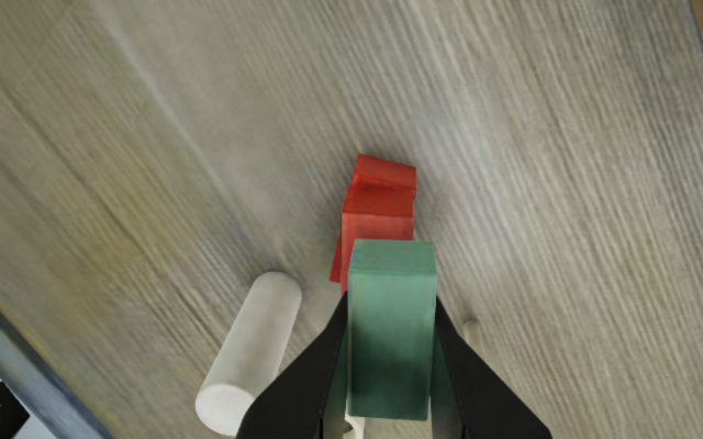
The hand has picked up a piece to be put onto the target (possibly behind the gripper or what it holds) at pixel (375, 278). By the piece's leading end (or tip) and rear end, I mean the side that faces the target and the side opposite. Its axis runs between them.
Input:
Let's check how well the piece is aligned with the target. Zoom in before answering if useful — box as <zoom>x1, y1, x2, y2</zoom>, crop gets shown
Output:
<zoom>210, 100, 510, 400</zoom>
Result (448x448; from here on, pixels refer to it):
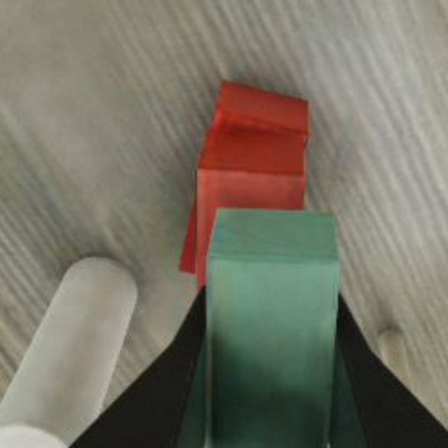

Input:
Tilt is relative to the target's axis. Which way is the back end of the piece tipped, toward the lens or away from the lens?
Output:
Toward the lens

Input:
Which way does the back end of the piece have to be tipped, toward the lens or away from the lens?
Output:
Away from the lens

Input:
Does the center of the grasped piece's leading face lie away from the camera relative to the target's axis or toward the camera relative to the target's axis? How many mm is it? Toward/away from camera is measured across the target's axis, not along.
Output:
4.1 mm away

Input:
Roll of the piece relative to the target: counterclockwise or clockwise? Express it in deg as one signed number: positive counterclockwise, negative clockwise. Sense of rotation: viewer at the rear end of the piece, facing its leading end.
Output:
0

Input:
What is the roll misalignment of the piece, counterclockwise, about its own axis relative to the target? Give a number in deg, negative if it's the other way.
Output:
0

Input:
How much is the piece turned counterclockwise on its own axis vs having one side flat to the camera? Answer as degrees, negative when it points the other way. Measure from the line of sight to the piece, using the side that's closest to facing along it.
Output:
0

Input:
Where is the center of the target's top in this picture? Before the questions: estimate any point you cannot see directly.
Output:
(247, 267)

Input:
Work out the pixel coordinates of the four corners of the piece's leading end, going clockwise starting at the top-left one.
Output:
(216, 206), (334, 210), (321, 412), (215, 406)

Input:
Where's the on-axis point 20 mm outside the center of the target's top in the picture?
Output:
(242, 306)

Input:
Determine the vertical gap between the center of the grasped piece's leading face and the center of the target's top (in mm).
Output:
16.0

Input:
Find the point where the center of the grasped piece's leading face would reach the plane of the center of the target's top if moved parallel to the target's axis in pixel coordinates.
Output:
(273, 281)
